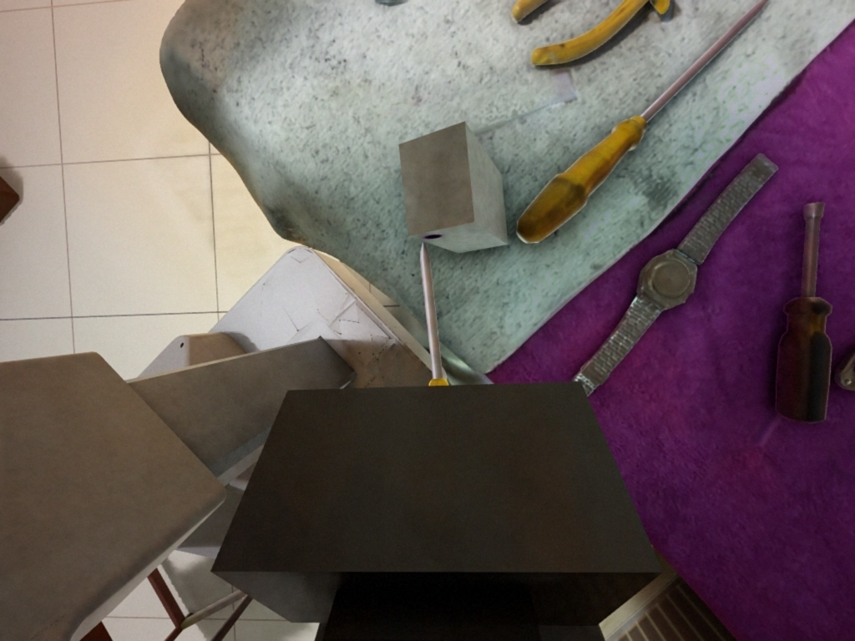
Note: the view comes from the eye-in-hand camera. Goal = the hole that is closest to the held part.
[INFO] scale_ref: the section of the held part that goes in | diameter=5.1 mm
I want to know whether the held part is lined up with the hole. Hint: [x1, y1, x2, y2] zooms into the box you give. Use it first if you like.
[370, 210, 470, 310]
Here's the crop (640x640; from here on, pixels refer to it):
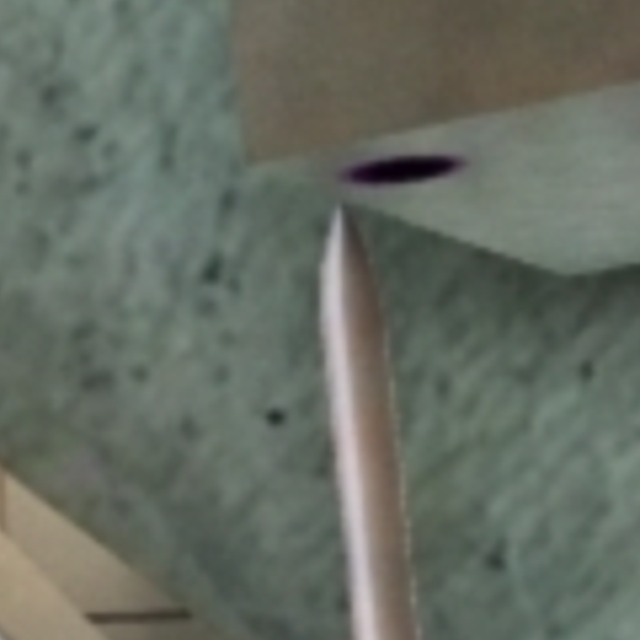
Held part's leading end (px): [341, 205]
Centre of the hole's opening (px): [403, 170]
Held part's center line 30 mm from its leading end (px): [379, 574]
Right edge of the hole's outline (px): [457, 164]
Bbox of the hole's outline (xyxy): [349, 156, 457, 183]
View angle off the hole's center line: 77.6 degrees
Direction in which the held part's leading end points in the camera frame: [-0.10, -0.99, 0.08]
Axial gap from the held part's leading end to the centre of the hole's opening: 2 mm
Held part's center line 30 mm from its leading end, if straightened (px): [379, 578]
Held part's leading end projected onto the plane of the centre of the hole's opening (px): [338, 182]
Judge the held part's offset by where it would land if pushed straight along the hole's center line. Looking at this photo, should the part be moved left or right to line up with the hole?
It should be moved right.
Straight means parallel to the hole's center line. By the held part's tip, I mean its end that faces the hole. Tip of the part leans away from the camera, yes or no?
Yes
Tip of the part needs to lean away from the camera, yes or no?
No
